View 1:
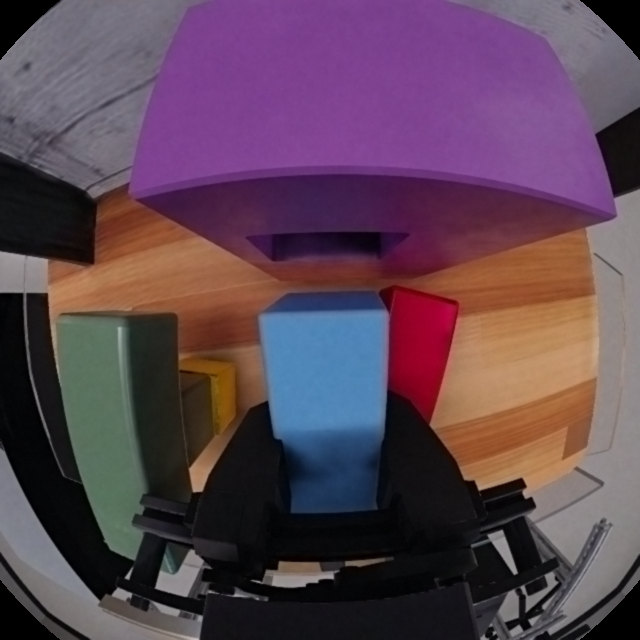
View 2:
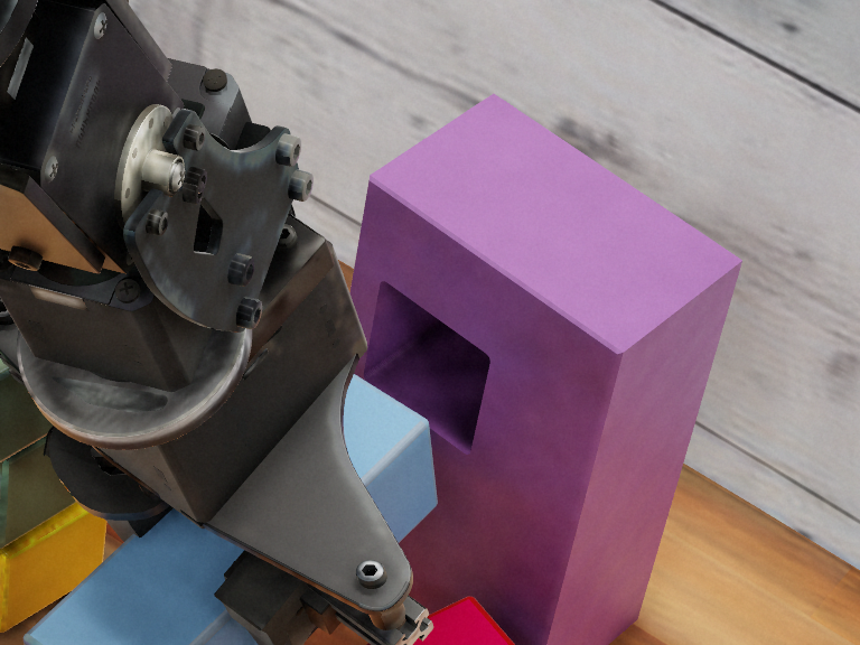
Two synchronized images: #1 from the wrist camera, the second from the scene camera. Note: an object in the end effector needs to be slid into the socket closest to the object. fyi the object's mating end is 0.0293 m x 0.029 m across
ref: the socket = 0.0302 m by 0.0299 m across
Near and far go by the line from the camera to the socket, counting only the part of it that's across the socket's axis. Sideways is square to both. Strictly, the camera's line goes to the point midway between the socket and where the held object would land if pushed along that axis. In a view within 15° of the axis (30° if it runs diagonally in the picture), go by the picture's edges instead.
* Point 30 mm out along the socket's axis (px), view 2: [328, 439]
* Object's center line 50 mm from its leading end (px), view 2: [220, 586]
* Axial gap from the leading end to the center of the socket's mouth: 1.10 cm
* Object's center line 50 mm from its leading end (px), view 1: [333, 451]
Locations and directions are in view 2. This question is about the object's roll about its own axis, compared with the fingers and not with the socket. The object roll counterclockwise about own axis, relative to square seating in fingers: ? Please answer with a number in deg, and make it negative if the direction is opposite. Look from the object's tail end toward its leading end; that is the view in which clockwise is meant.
6
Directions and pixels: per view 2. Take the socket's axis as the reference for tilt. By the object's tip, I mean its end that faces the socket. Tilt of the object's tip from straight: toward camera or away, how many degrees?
Toward, 9°
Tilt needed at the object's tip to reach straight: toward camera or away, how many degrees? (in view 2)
Away, 9°
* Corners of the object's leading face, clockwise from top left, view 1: [254, 313], [284, 292], [377, 289], [390, 309]
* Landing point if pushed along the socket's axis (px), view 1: [325, 257]
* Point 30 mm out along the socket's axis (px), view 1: [329, 381]
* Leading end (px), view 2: [382, 428]
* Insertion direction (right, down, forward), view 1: [-0.02, -1.00, -0.05]
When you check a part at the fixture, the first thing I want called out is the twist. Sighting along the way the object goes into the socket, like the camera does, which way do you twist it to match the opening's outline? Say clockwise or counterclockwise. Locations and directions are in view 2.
clockwise
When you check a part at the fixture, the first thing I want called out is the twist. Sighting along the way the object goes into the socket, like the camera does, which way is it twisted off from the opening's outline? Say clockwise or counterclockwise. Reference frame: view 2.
counterclockwise
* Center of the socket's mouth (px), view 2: [425, 368]
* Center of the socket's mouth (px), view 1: [327, 249]
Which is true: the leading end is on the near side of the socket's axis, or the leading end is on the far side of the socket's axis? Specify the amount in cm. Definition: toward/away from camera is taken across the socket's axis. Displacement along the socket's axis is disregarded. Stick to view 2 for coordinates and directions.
Far side, 0.96 cm
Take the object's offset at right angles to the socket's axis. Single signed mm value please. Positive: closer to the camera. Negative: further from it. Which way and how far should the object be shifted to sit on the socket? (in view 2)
9.6
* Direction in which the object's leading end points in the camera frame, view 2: [0.64, -0.61, 0.46]
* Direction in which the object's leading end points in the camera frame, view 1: [-0.05, -0.97, -0.24]
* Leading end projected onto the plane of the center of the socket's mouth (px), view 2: [417, 403]
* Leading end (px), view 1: [326, 299]
